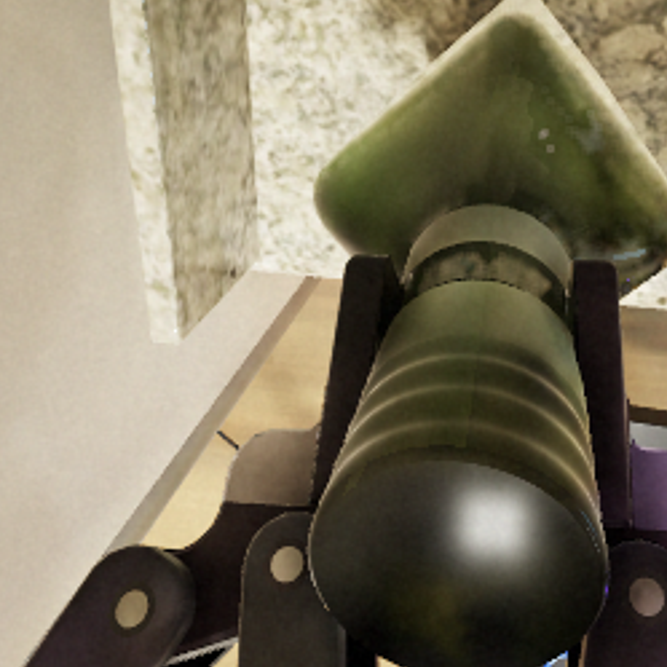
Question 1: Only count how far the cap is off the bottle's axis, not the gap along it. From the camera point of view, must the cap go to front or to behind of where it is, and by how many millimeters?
To front, 1.8 mm

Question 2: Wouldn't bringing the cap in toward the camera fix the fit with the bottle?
Yes
